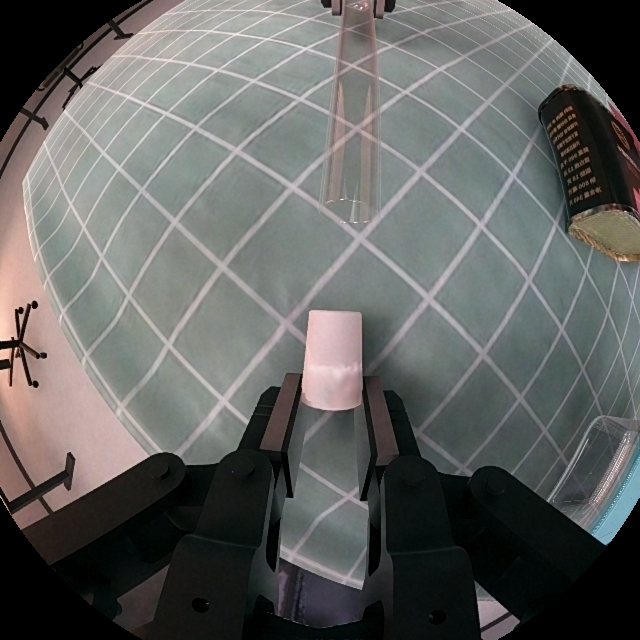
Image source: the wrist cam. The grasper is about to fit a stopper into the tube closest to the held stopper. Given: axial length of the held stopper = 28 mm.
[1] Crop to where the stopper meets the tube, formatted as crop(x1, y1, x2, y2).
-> crop(210, 150, 490, 430)
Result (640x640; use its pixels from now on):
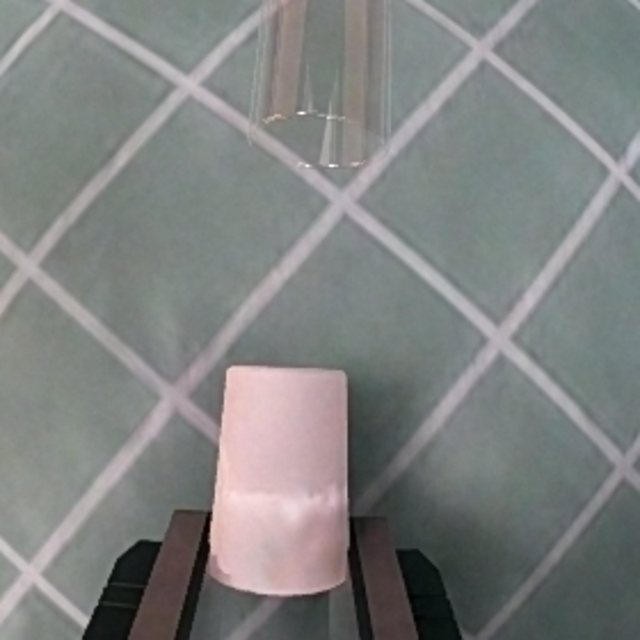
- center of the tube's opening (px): (318, 146)
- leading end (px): (286, 368)
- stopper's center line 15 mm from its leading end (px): (282, 479)
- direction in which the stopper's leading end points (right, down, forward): [0.04, -1.00, -0.02]
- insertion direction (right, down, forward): [0.09, -1.00, -0.04]
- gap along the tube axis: 31.3 mm
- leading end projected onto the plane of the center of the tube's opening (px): (305, 146)
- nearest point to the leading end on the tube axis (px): (300, 369)
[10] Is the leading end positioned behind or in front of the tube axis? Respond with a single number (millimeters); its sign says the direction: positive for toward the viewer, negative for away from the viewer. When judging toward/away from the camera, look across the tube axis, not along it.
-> -0.3
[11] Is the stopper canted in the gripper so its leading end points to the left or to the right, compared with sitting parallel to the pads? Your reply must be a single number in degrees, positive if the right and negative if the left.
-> 0
